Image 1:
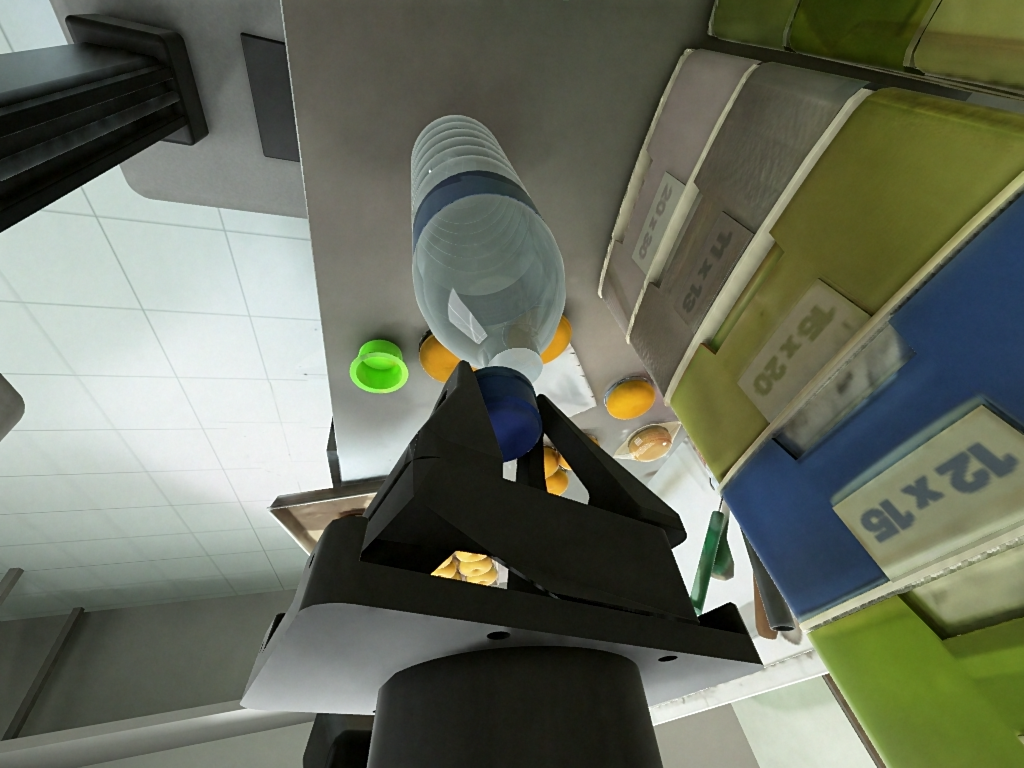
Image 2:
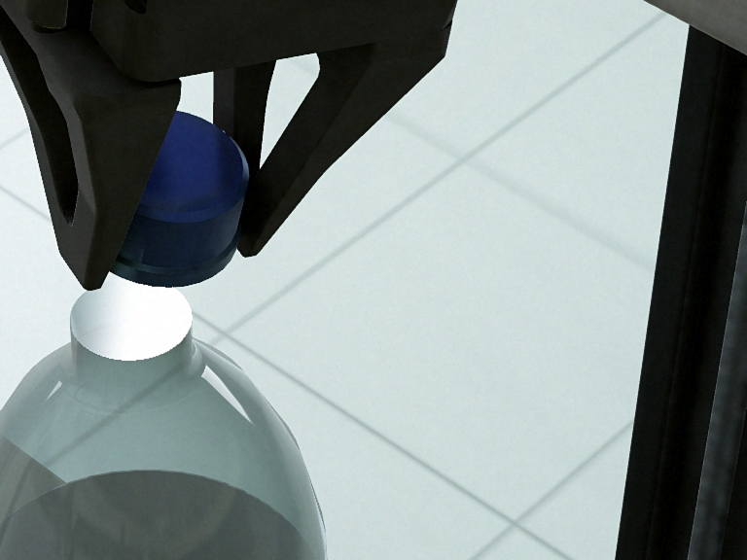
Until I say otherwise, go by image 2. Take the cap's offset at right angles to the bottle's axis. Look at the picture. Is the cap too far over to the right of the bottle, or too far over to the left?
right
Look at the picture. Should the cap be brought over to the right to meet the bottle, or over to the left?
left
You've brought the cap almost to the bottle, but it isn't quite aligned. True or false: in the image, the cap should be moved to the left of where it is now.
True
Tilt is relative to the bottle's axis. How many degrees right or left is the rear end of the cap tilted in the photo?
10° right.
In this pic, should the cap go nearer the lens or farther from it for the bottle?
Nearer
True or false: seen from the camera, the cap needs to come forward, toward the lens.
True
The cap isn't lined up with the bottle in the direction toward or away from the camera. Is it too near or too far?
Too far
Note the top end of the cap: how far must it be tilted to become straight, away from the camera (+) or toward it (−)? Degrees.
4°
